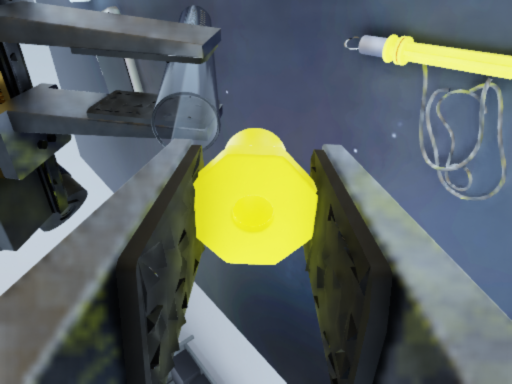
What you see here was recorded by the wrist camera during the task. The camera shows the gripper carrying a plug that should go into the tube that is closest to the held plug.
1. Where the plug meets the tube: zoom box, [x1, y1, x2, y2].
[90, 10, 360, 280]
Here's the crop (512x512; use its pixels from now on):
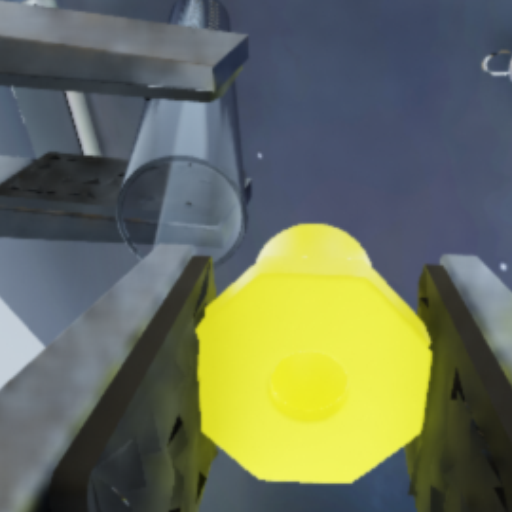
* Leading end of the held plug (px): [313, 280]
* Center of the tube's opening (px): [182, 219]
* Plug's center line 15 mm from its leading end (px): [311, 328]
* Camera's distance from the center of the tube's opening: 10.4 cm
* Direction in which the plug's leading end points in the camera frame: [0.01, -0.45, 0.89]
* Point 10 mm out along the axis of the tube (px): [180, 250]
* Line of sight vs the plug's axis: 21°
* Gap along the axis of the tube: 15 mm
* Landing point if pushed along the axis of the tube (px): [301, 232]
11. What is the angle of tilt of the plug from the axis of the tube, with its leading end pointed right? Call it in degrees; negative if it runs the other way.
7
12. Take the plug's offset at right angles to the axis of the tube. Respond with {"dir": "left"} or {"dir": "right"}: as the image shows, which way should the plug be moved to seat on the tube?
{"dir": "left"}
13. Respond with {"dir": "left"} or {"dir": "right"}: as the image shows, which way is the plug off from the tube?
{"dir": "right"}
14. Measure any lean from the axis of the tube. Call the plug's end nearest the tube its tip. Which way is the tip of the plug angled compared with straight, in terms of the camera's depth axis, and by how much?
Away from the camera, 9°
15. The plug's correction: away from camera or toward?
Toward the camera.
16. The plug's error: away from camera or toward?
Away from the camera.
